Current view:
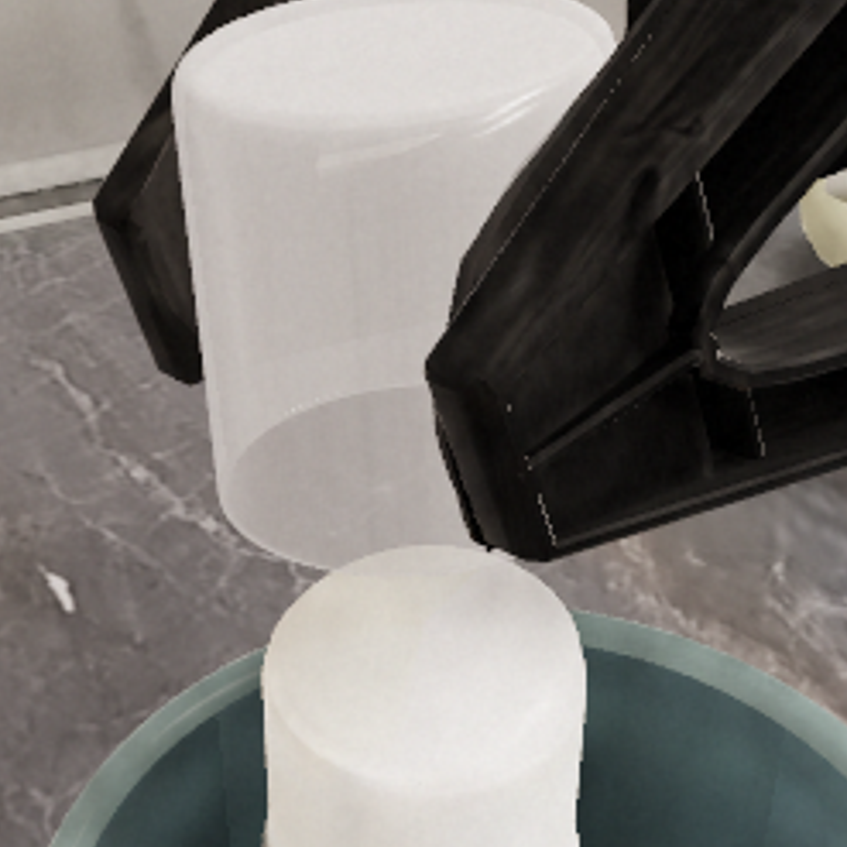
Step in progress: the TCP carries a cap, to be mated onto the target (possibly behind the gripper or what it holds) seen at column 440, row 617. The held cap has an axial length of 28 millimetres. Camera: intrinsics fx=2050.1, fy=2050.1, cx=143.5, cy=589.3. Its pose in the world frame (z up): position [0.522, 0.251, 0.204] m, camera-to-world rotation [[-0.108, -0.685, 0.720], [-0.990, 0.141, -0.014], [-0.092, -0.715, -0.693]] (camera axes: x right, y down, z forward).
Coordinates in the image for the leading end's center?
(417, 471)
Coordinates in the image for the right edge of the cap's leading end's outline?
(621, 461)
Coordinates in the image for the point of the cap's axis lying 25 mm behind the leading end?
(392, 92)
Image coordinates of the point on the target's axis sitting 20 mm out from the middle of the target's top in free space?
(443, 398)
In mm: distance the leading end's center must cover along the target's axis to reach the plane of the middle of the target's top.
17.7 mm
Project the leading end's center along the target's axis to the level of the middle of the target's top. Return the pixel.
(416, 663)
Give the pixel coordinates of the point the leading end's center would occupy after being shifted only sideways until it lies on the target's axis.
(443, 426)
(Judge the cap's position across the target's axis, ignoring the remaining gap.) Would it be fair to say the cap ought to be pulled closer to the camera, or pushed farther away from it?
pushed
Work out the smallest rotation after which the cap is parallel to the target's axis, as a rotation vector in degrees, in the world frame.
[1, -12, 0]
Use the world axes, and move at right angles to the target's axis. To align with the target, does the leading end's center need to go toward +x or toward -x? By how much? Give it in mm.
+x, 4.1 mm
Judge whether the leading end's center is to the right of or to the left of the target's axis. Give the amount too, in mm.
left, 1.7 mm
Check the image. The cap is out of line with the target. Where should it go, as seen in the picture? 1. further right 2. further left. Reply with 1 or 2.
1
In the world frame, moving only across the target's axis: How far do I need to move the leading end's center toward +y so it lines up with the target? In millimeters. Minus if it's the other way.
-2.6
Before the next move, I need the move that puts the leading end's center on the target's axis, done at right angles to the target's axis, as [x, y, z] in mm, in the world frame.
[4.1, -2.6, 0.0]
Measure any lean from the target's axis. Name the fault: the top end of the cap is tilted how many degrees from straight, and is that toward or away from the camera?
12 degrees away from the camera
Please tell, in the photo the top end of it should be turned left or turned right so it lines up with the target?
right
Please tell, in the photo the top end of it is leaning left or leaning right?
left
